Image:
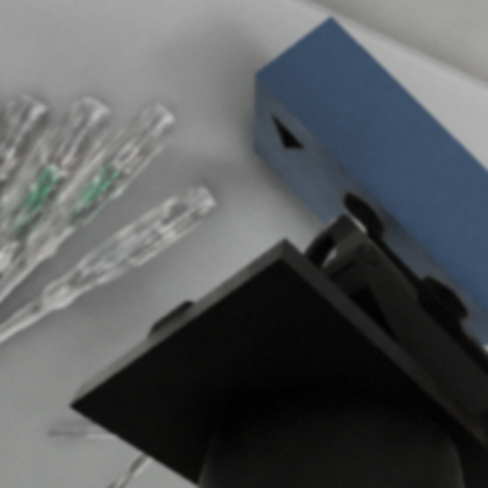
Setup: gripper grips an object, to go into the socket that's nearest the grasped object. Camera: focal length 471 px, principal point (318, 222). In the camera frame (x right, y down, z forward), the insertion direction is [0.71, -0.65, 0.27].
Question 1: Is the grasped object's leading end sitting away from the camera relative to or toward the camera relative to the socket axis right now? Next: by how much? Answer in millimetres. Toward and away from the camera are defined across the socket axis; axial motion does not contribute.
Can't tell exactly from this view: somewhere between 9 mm toward and 3 mm away. A closer look or another angle would help.

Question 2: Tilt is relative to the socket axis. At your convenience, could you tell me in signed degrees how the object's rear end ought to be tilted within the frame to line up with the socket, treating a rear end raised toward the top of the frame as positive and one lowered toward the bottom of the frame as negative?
+4°

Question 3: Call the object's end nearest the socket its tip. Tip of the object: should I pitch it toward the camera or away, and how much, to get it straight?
Away, 9°

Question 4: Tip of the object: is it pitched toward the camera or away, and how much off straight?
Toward, 9°

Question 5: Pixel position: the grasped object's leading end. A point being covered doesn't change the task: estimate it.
(356, 222)

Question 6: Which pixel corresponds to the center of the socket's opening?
(364, 215)

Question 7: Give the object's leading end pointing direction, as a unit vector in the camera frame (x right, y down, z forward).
[0.67, -0.73, 0.12]

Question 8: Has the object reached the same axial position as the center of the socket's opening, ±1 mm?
no

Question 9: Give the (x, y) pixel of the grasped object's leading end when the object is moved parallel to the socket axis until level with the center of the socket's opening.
(365, 213)
